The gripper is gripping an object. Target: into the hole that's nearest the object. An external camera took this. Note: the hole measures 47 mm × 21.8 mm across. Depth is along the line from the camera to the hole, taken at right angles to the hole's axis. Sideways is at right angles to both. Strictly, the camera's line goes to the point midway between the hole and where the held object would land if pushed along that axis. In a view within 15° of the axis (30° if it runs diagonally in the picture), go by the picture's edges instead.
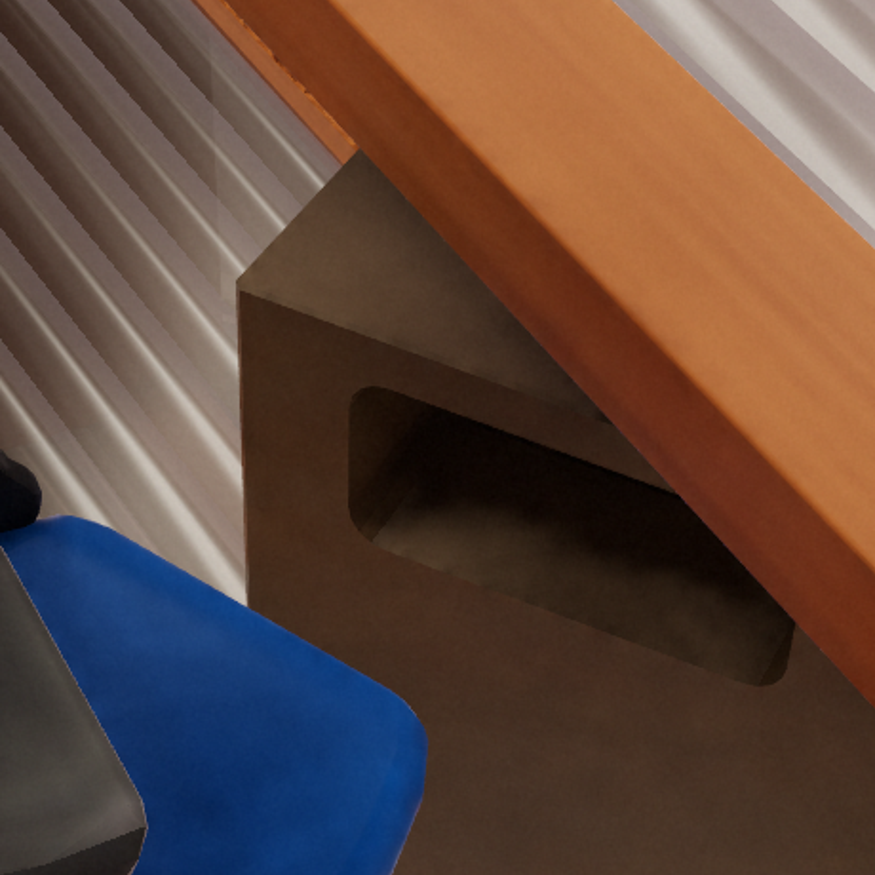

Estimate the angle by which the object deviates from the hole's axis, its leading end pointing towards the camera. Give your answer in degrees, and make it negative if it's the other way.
-1

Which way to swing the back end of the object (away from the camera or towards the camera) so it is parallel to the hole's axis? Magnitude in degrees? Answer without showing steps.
away, 1 degree

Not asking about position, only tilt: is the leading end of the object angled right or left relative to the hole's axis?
right

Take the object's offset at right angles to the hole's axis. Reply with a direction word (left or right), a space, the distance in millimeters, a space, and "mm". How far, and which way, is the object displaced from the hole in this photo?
left 18 mm

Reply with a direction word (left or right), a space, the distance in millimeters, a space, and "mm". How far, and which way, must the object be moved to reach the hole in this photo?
right 18 mm

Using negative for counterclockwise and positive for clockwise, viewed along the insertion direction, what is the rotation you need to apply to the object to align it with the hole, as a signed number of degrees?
-13°

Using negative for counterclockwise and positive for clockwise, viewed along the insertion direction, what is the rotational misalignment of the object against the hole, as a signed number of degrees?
+13°

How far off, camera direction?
1 mm too close to the camera.

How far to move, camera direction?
1 mm away from the camera.

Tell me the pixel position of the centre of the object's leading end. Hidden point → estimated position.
x=235, y=662

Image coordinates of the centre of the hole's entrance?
x=570, y=539

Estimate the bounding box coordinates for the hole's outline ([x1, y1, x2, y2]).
[348, 374, 811, 697]

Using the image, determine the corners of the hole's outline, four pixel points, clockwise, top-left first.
x=349, y=374, x=811, y=543, x=781, y=697, x=348, y=536

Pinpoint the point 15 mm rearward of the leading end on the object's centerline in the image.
x=135, y=778

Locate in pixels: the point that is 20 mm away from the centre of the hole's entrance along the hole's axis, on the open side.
x=478, y=676

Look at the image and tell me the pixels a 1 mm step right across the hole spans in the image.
10.4

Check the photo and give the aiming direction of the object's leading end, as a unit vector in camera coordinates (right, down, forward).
[0.32, -0.61, 0.73]

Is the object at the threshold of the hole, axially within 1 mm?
no

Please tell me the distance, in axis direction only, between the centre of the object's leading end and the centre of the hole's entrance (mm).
34 mm

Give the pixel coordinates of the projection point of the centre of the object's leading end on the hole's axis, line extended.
x=406, y=784

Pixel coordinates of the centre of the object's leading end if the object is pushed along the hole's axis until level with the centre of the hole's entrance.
x=418, y=426
